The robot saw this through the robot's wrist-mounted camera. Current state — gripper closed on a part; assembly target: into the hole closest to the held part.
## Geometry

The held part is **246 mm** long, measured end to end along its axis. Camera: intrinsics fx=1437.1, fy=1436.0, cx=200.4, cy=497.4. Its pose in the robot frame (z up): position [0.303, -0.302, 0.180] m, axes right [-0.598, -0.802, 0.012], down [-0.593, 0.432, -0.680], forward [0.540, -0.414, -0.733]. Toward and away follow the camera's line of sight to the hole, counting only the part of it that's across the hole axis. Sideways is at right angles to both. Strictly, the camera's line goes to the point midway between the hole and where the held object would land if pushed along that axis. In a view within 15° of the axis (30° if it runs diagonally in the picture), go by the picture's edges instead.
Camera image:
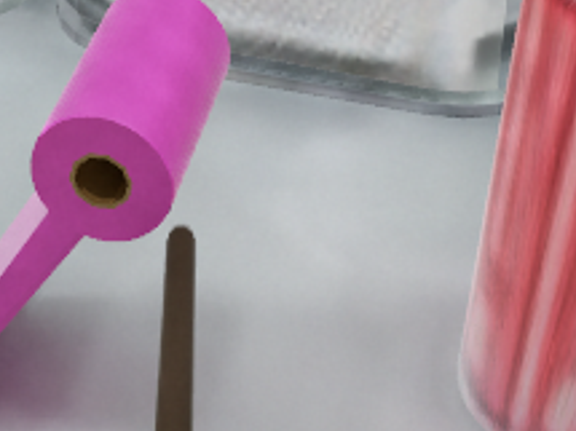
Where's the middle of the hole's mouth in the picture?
(100, 181)
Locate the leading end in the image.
(181, 231)
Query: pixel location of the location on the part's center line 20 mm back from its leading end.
(177, 337)
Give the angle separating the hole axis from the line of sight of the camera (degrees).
38
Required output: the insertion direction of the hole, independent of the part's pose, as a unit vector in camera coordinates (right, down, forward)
[0.22, -0.71, 0.66]
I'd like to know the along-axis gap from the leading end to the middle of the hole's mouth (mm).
8.2
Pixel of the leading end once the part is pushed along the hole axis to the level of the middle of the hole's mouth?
(194, 198)
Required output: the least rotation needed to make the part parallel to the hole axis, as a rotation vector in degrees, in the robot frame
[5, 4, -12]
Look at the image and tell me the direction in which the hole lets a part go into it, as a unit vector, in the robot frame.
[0.65, -0.76, 0.00]
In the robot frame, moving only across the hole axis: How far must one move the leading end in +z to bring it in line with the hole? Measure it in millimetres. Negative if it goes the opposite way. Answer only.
0.5
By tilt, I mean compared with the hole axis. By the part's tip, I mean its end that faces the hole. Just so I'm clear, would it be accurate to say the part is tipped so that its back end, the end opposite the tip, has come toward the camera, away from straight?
No
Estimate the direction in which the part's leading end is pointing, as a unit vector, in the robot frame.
[0.79, -0.61, 0.11]
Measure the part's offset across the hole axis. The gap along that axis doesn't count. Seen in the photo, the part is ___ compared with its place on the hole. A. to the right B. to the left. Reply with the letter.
A
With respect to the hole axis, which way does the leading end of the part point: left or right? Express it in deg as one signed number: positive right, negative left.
-13
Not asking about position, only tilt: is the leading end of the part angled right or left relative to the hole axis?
left
